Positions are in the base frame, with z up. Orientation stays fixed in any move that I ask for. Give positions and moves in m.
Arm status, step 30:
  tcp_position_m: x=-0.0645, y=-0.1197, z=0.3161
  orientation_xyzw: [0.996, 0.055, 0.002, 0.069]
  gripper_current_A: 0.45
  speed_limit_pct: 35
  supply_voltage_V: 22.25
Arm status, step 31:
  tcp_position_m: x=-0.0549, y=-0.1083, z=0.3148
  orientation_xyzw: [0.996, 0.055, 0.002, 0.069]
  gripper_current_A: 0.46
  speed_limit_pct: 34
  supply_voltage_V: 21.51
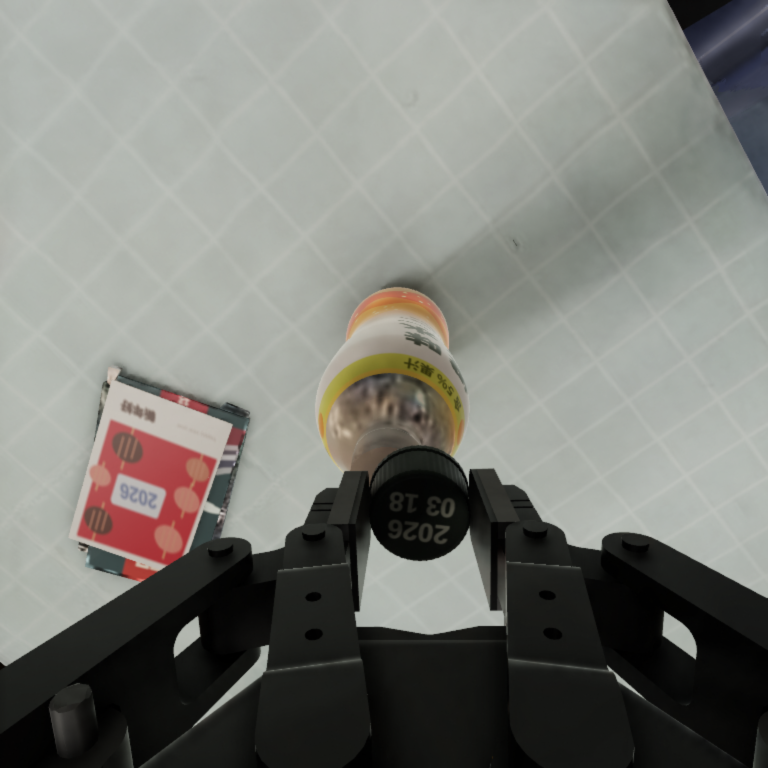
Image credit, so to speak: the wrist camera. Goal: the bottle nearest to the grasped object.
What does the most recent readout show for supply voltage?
21.51 V

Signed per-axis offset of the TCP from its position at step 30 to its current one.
x=0.0096, y=0.0114, z=-0.0013

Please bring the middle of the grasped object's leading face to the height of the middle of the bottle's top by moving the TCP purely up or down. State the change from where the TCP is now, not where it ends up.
x=0.0000, y=0.0000, z=-0.0110
